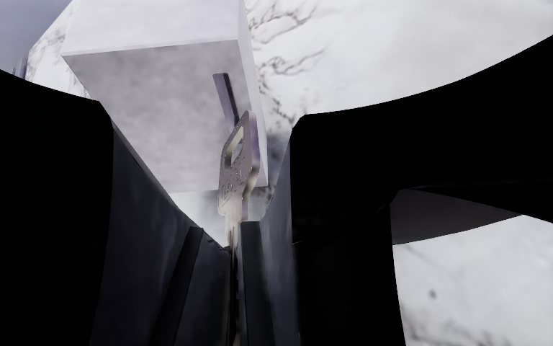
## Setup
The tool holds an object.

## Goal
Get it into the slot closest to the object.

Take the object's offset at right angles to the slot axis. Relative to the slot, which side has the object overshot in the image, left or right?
Right
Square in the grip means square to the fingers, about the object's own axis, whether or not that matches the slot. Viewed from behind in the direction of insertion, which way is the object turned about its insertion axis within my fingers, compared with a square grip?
Clockwise
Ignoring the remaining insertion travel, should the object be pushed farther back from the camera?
No.
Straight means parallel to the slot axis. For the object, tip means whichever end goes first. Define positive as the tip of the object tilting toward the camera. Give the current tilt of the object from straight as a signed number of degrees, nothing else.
6
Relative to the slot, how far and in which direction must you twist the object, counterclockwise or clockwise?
Twist it 29° counterclockwise.
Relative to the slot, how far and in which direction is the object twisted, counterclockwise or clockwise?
It's twisted 29° clockwise.
